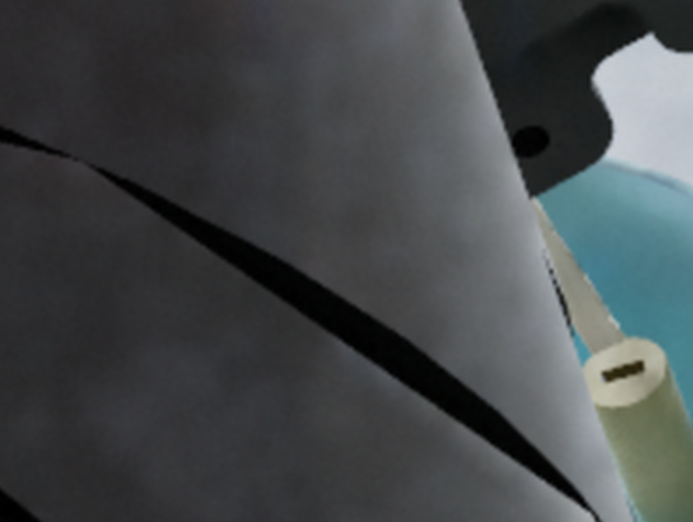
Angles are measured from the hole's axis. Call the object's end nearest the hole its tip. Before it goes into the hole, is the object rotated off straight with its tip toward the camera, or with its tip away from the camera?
It's rotated with its tip toward the camera.
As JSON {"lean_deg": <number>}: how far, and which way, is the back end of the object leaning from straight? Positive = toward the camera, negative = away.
{"lean_deg": -11}
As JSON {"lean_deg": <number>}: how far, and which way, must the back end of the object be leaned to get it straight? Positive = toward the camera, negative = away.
{"lean_deg": 11}
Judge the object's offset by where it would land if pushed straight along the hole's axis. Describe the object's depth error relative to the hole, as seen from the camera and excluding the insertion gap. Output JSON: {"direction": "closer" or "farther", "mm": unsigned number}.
{"direction": "farther", "mm": 2}
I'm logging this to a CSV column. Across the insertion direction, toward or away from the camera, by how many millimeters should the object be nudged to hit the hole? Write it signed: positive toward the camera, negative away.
2
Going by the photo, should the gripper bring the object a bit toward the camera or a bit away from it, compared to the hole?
A bit toward the camera, 2 mm.
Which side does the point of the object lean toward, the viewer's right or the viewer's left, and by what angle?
The viewer's right, 9°
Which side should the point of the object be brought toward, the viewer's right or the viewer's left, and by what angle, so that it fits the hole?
The viewer's left, 9°
